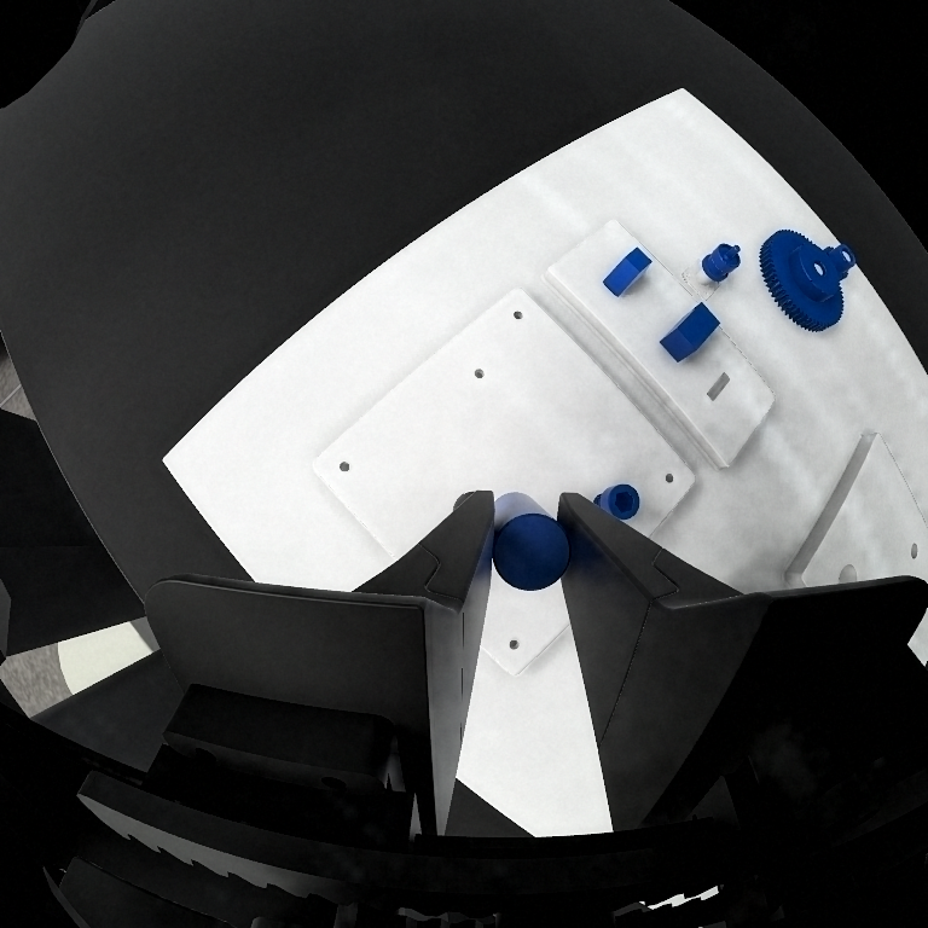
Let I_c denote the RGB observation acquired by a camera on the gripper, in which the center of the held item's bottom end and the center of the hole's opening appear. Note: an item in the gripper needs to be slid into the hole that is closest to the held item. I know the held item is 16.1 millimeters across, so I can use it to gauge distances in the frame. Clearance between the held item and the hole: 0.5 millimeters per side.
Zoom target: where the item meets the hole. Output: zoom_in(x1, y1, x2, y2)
zoom_in(360, 390, 590, 620)
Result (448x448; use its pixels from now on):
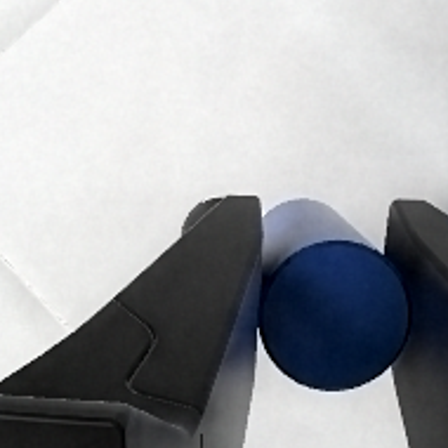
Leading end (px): x=301, y=250
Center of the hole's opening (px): x=227, y=239
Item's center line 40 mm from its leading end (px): x=327, y=301
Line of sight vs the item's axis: 9°
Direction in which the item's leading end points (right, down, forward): [0.03, -0.03, 1.00]
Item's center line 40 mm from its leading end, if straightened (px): x=373, y=242
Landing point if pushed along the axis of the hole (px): x=268, y=253

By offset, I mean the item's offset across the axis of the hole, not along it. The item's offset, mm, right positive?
7.7 mm

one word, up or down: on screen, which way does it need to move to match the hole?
up

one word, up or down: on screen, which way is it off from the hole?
down

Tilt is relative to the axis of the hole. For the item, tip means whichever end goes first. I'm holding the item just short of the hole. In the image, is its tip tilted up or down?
Up

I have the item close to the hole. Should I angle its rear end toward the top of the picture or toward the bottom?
Top

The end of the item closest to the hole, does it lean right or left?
It leans right.

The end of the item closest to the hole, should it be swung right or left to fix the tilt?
It should be swung left.
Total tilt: 12°
